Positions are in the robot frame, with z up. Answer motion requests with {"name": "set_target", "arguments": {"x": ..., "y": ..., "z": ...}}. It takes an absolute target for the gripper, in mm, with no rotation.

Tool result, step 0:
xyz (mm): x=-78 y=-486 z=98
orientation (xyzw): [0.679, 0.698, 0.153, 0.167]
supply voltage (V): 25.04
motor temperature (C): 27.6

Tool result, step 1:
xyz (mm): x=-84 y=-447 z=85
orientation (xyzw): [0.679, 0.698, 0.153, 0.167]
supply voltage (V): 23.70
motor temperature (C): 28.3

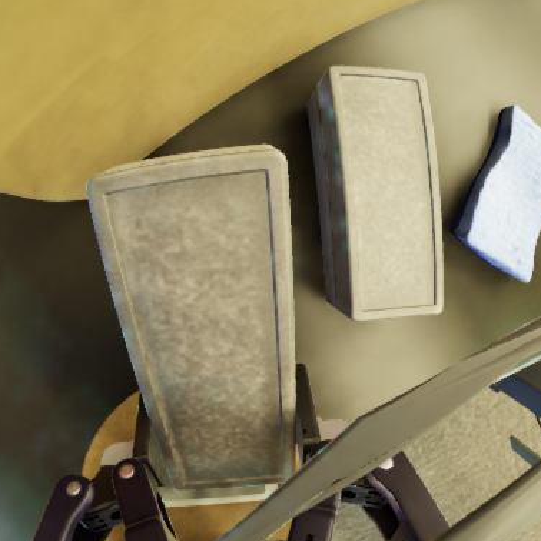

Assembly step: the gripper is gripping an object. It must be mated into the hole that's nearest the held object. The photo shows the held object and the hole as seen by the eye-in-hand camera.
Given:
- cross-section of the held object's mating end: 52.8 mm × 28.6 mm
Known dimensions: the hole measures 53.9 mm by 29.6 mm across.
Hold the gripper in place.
{"name": "set_target", "arguments": {"x": -84, "y": -447, "z": 85}}
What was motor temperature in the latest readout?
28.3 C
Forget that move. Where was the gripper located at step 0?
x=-78 y=-486 z=98
